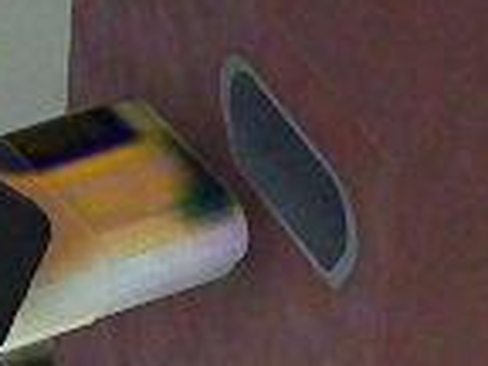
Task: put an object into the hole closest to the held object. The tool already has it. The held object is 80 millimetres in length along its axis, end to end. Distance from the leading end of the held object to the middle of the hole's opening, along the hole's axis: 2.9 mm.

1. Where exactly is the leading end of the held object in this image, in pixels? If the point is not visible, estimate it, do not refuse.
(187, 182)
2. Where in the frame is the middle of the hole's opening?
(287, 172)
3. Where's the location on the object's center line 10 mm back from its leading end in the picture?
(91, 214)
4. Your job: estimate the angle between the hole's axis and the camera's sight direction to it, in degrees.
67°
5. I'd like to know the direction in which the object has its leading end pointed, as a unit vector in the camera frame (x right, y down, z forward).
[0.85, -0.30, 0.44]
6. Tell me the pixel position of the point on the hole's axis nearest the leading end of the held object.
(257, 179)
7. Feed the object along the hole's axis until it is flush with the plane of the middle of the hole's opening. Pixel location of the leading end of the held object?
(217, 175)
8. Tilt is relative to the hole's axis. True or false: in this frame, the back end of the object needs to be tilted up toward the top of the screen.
True
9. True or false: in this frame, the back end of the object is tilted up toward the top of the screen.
False
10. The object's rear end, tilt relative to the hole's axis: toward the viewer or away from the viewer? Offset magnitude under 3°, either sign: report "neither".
Toward
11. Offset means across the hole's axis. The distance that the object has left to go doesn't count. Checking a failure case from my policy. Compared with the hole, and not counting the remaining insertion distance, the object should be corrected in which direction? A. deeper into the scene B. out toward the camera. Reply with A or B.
B
